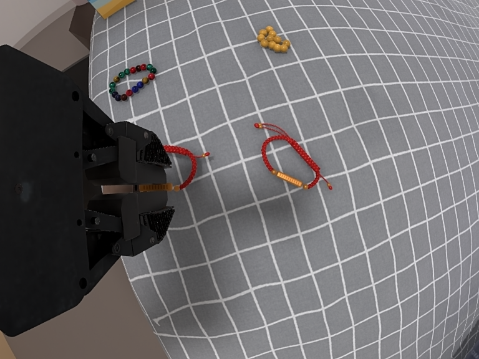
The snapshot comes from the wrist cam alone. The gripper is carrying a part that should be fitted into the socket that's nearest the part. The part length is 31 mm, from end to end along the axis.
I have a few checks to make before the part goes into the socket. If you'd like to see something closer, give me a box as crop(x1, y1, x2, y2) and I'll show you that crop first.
crop(90, 150, 190, 250)
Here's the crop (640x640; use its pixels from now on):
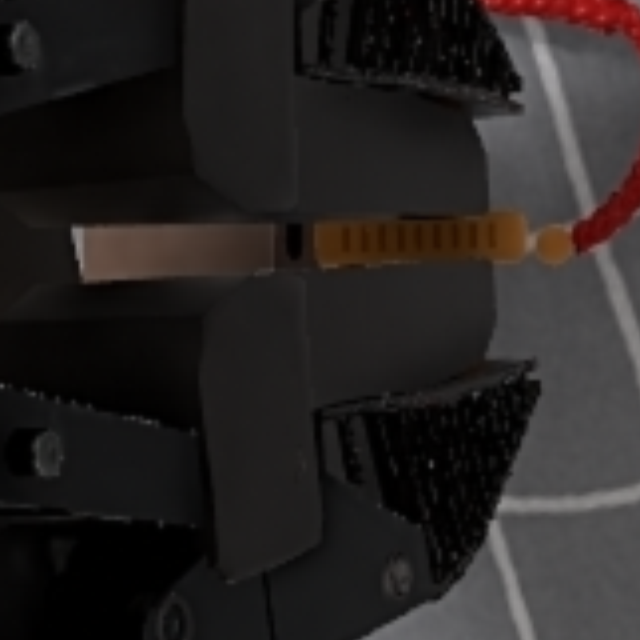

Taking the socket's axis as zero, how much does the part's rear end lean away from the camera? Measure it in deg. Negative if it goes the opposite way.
19

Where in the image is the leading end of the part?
(315, 241)

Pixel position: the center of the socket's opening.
(294, 230)

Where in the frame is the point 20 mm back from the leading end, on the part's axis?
(453, 238)

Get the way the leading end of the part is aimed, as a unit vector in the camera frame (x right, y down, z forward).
[-0.95, 0.02, -0.30]

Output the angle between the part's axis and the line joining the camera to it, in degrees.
82 degrees

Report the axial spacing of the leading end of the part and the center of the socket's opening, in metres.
0.0044 m

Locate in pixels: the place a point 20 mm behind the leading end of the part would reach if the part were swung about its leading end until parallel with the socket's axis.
(443, 240)

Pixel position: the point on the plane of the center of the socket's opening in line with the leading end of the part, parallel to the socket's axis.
(288, 242)

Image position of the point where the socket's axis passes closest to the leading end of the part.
(321, 230)

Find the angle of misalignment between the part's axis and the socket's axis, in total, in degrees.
19 degrees
